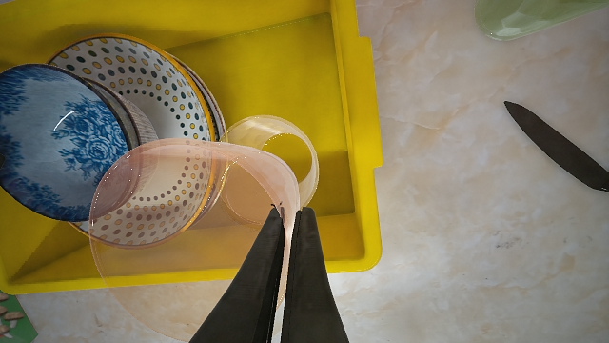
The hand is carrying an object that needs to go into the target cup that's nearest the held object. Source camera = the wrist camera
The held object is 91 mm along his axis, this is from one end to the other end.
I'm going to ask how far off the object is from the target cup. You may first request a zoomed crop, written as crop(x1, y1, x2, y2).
crop(100, 50, 360, 310)
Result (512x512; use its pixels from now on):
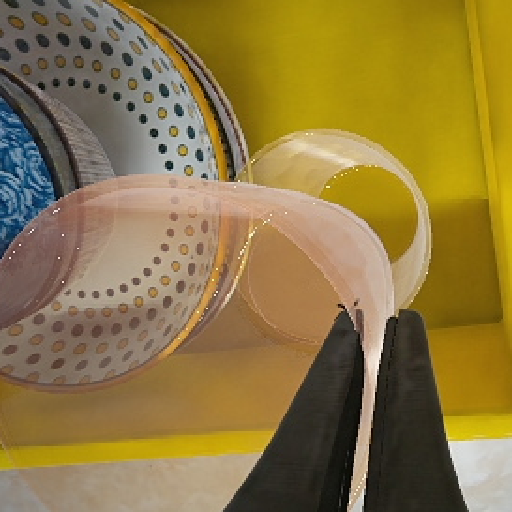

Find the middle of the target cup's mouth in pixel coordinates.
(323, 239)

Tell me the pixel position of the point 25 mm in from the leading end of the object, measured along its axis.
(290, 297)

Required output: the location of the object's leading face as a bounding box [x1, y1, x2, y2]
[237, 199, 392, 355]

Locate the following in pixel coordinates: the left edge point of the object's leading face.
(237, 277)

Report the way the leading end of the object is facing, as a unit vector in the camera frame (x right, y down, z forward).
[0.12, -0.16, 0.98]

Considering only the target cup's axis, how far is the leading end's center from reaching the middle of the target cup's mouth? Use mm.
2.8 mm

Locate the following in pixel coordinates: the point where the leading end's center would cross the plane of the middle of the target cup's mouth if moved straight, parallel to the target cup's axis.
(315, 277)

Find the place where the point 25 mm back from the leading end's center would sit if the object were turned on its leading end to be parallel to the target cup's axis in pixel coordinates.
(290, 296)

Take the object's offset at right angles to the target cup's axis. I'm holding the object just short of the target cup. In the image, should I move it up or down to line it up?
up

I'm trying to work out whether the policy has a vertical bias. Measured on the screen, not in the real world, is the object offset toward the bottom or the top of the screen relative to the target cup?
Bottom

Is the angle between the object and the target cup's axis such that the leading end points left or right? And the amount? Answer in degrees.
0°

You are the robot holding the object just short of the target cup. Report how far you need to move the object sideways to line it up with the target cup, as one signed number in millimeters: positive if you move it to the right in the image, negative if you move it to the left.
+3.4 mm

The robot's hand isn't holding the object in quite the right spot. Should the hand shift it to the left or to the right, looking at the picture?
It should shift it to the right.

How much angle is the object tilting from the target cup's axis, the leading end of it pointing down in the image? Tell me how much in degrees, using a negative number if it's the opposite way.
-1
